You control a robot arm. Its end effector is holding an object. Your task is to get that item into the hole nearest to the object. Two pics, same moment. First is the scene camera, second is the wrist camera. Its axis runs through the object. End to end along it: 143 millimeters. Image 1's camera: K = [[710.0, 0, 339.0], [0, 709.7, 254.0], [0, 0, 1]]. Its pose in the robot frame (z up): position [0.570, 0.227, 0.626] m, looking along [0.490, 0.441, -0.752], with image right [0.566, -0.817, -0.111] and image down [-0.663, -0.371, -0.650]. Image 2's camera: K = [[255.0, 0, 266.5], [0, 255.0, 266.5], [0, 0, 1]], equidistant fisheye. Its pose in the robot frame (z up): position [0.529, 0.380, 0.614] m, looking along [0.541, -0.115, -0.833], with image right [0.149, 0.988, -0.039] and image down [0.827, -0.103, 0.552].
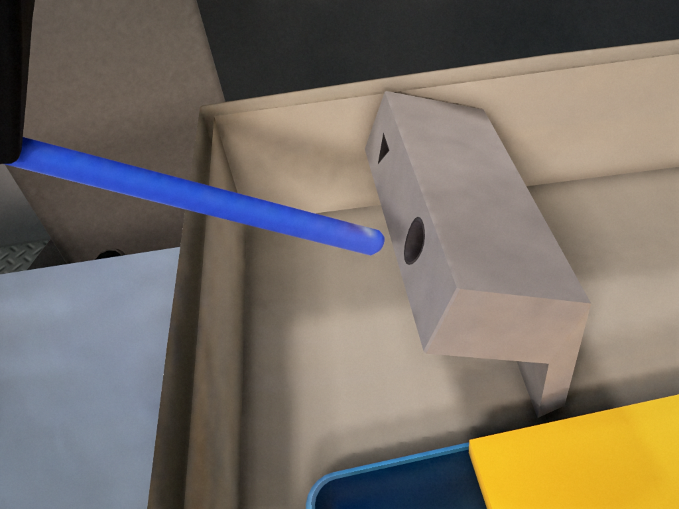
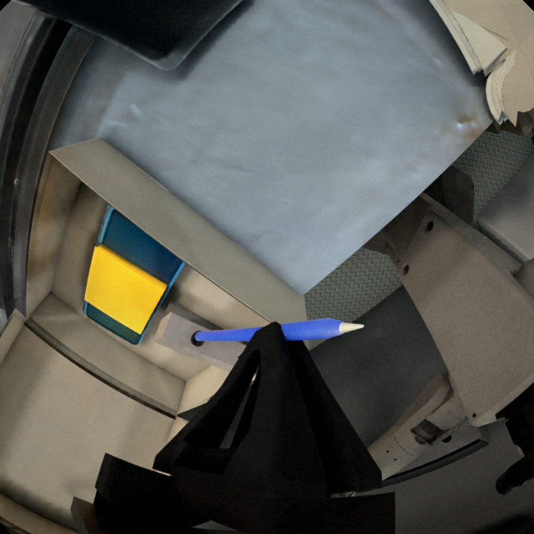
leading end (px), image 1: (381, 245)
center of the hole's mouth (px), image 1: (413, 242)
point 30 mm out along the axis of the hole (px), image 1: (304, 228)
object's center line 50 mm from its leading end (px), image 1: (189, 195)
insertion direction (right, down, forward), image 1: [0.95, 0.11, 0.28]
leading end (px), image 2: (197, 336)
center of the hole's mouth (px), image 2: (198, 338)
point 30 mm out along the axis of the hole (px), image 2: (212, 333)
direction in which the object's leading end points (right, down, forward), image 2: [-0.61, 0.24, 0.76]
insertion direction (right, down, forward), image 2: [-0.58, 0.35, 0.73]
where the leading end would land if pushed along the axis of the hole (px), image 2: (193, 337)
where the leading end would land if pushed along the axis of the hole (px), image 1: (418, 249)

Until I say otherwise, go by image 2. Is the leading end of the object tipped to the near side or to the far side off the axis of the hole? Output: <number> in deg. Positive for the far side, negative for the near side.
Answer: 1

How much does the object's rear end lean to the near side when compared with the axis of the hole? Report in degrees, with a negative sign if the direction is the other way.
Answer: 1

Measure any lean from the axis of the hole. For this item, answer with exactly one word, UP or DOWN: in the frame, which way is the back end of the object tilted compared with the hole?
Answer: DOWN

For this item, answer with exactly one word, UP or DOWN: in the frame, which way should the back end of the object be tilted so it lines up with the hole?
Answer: UP

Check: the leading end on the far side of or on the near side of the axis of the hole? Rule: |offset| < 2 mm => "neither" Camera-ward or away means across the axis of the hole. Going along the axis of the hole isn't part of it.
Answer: near side

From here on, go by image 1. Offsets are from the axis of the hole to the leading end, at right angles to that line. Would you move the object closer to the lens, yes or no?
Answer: No
